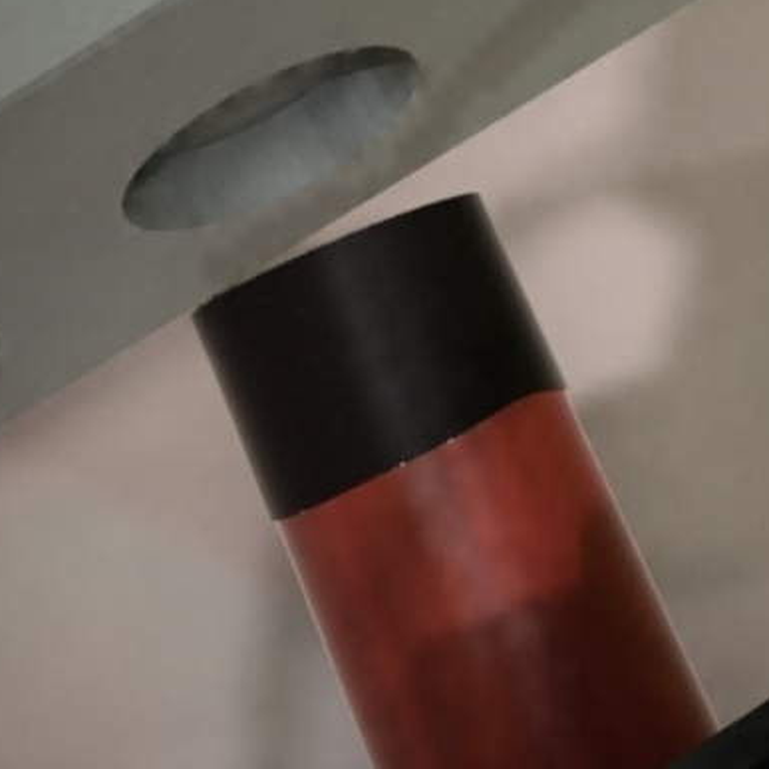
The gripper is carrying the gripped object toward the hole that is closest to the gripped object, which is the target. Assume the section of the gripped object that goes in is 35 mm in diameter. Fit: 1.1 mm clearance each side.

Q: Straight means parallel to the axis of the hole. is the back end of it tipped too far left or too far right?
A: left

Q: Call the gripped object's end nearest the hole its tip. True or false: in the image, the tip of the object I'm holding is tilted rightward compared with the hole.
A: True

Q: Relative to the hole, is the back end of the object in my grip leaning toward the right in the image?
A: No

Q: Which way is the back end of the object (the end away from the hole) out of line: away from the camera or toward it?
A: Away from the camera

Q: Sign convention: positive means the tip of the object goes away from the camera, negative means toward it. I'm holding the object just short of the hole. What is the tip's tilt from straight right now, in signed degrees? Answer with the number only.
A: -11

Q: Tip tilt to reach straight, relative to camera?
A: 11° away from the camera.
